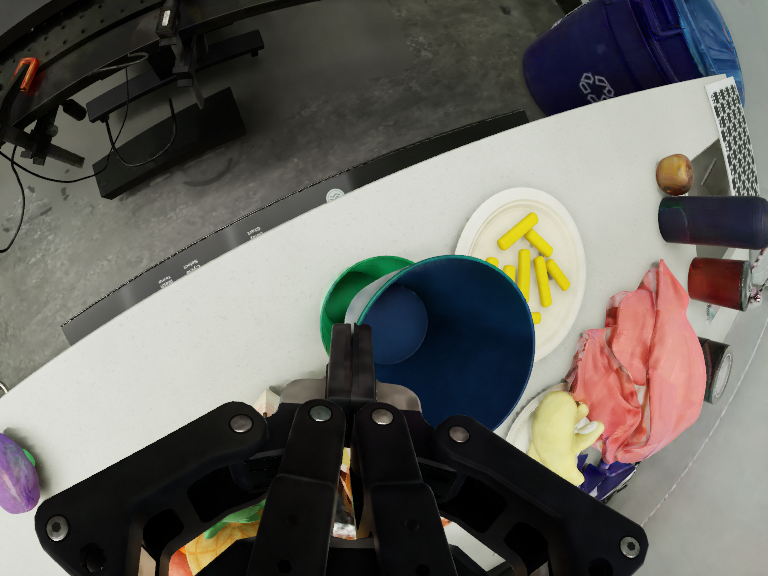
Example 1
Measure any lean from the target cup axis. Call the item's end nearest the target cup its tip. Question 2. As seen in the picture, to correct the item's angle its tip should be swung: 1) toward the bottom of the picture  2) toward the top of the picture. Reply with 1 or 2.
2
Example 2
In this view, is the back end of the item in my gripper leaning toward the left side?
Yes
